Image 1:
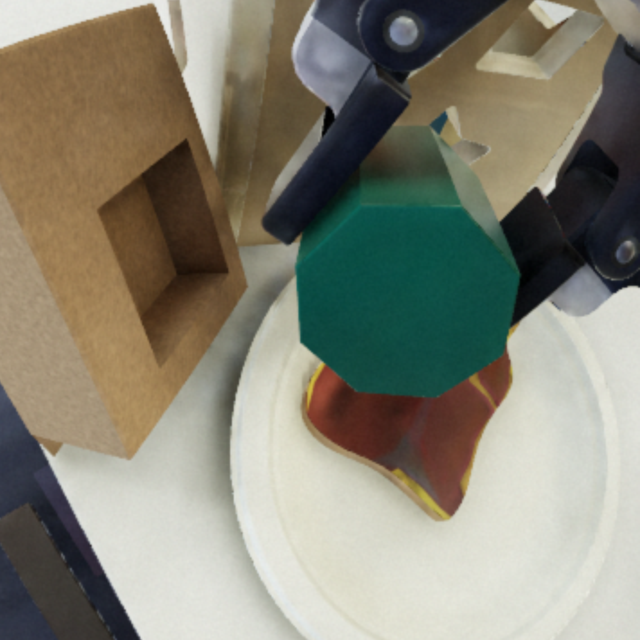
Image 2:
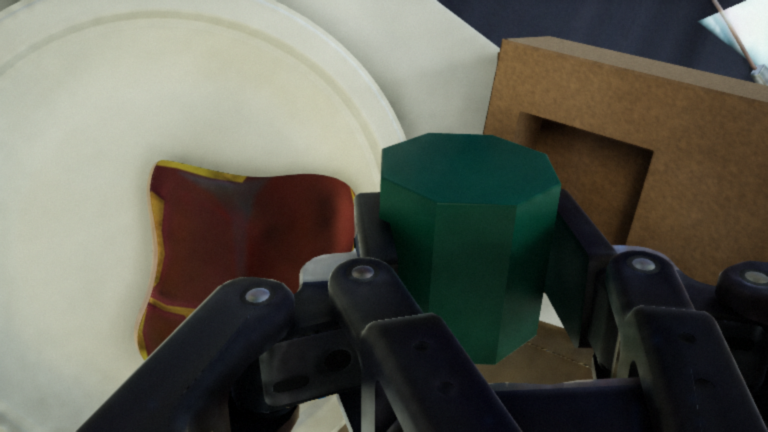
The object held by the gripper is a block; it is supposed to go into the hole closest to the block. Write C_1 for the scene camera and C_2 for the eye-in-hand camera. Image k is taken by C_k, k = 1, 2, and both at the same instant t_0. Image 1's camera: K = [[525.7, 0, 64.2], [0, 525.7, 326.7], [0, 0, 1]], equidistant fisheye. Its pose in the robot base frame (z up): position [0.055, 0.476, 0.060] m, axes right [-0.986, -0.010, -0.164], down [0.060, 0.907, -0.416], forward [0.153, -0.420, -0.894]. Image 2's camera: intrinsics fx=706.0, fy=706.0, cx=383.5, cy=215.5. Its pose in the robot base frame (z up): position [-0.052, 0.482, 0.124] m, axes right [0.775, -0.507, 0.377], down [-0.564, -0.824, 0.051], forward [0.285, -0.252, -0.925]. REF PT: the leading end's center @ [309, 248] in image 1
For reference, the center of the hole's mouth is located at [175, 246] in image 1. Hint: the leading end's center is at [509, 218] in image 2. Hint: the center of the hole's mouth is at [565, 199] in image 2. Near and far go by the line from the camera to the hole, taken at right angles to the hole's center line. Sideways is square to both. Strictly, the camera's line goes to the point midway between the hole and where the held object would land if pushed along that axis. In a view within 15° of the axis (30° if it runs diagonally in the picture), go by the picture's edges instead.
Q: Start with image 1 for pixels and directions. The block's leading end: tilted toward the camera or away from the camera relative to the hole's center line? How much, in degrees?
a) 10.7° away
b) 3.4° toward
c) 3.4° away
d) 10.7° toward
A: d
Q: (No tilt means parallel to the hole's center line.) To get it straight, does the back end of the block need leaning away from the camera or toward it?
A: Toward the camera
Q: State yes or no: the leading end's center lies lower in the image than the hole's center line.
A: Yes
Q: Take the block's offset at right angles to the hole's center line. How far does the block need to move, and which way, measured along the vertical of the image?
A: 1.5 mm toward the top
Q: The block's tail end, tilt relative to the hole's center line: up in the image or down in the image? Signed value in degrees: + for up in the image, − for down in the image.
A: -2.1
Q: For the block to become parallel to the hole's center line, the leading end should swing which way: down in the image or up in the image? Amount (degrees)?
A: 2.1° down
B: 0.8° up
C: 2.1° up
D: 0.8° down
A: A
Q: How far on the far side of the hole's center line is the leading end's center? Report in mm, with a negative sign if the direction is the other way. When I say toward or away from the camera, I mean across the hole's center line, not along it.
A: -1.2
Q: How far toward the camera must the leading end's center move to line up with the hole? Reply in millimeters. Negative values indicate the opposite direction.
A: -1.2
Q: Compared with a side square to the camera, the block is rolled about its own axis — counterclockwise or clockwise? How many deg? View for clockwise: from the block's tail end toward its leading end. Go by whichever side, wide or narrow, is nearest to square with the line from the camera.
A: 29.6° counterclockwise
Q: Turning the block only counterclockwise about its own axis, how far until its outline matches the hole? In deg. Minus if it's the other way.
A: -1.1
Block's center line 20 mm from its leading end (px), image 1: [407, 251]
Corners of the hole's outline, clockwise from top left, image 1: [96, 209], [186, 137], [229, 273], [159, 369]
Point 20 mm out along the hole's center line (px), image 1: [254, 242]
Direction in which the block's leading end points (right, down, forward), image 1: [-0.84, -0.05, 0.54]
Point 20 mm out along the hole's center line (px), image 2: [533, 215]
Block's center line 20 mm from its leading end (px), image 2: [457, 245]
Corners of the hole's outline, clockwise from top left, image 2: [519, 110], [654, 150], [611, 291], [490, 240]
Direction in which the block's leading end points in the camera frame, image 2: [0.71, -0.31, 0.63]
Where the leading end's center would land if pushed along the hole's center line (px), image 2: [563, 193]
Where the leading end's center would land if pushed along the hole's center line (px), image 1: [173, 253]
